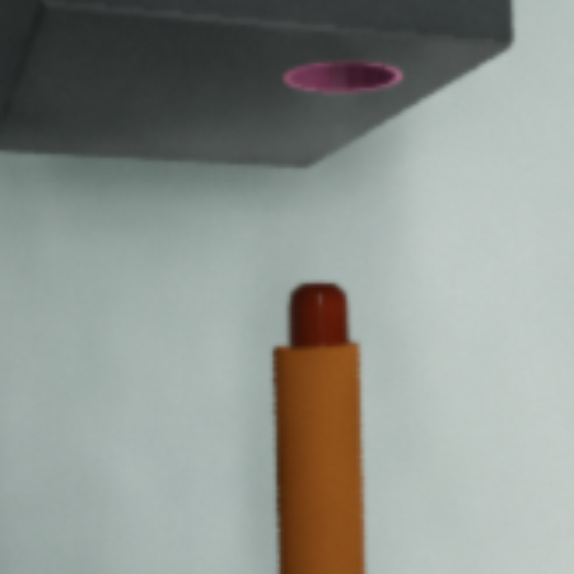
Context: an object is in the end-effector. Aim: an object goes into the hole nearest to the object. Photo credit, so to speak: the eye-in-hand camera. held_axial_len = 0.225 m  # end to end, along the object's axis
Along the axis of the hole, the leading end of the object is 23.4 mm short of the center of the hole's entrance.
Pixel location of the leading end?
(317, 282)
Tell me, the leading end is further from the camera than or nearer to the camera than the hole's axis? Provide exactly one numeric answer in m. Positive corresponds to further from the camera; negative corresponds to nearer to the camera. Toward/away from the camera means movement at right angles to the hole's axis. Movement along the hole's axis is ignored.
0.004
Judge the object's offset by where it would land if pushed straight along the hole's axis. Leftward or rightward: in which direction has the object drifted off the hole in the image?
Leftward
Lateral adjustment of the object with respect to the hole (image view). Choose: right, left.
Right
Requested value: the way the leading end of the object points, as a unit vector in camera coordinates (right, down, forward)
[-0.02, -1.00, 0.00]
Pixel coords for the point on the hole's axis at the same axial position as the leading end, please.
(345, 278)
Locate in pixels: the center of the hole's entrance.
(342, 77)
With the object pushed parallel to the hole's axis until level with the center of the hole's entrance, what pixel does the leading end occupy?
(314, 87)
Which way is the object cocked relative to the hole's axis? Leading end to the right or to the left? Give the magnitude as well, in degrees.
0°
